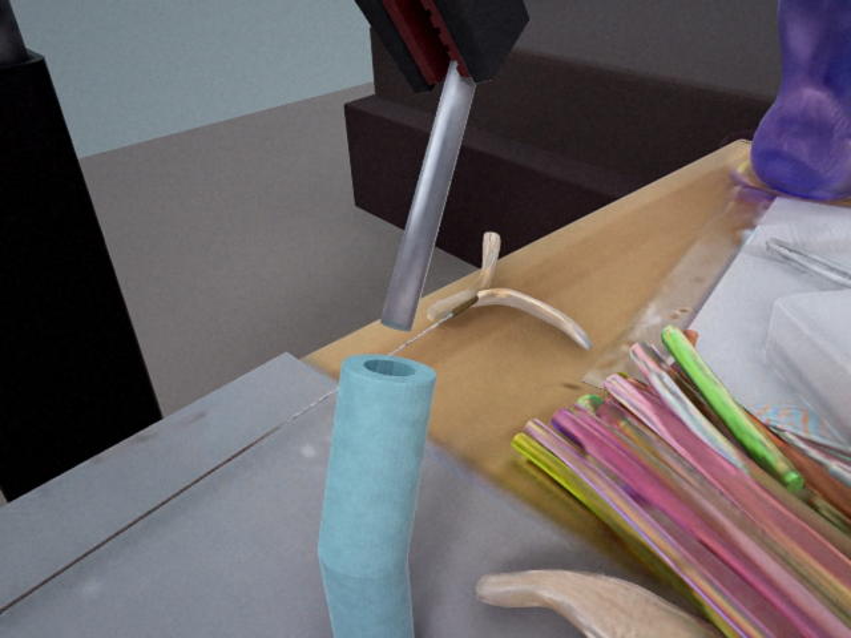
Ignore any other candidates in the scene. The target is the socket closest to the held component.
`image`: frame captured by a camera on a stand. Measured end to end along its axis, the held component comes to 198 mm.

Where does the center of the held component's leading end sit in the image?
(395, 326)
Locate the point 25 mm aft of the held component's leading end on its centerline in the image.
(425, 217)
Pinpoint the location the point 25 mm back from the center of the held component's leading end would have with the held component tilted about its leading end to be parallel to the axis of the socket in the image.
(413, 207)
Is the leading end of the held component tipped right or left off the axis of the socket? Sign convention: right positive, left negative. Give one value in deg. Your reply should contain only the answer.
-7
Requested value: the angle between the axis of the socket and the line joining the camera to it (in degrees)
74
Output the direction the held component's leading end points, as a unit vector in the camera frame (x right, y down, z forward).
[-0.24, 0.95, -0.20]
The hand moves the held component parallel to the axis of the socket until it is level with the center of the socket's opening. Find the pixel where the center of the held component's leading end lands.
(389, 368)
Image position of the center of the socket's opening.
(389, 367)
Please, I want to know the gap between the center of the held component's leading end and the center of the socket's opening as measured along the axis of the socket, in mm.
9
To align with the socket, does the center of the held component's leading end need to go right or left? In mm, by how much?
0 mm
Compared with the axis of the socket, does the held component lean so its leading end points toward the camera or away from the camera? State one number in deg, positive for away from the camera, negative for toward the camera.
-23
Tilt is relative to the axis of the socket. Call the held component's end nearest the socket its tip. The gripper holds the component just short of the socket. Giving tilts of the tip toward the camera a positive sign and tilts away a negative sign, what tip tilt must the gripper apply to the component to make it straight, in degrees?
-23°
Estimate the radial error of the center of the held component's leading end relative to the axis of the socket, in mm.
0
